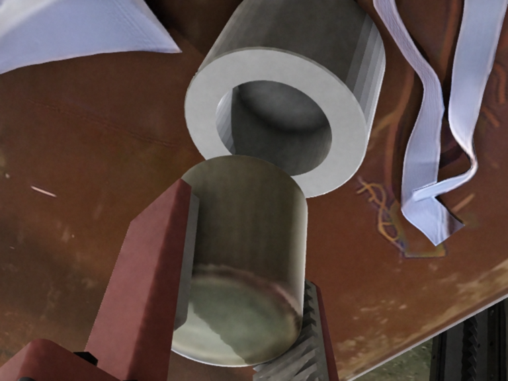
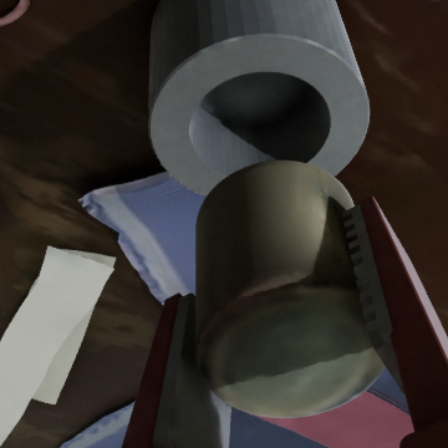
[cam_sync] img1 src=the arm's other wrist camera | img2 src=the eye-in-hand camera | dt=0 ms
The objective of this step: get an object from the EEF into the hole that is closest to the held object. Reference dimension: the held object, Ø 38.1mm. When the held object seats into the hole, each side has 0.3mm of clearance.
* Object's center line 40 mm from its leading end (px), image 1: (220, 319)
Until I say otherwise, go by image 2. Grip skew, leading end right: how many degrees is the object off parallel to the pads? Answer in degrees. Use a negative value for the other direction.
0
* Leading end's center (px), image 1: (240, 205)
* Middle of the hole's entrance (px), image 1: (272, 131)
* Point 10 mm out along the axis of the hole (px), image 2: (264, 154)
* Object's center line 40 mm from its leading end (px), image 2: (296, 352)
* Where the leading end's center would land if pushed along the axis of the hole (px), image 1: (271, 132)
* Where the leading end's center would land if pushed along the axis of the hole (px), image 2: (261, 130)
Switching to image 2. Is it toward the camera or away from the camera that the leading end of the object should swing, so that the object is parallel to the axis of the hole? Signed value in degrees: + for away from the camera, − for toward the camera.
-11
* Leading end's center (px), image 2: (276, 224)
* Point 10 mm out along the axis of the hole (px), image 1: (264, 151)
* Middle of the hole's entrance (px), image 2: (260, 129)
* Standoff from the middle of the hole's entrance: 34.2 mm
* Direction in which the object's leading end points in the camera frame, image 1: [0.10, -0.65, 0.75]
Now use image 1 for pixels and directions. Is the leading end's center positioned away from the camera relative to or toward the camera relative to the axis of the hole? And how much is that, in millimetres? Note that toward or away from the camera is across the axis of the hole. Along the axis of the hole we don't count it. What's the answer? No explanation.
Away, 0.4 mm
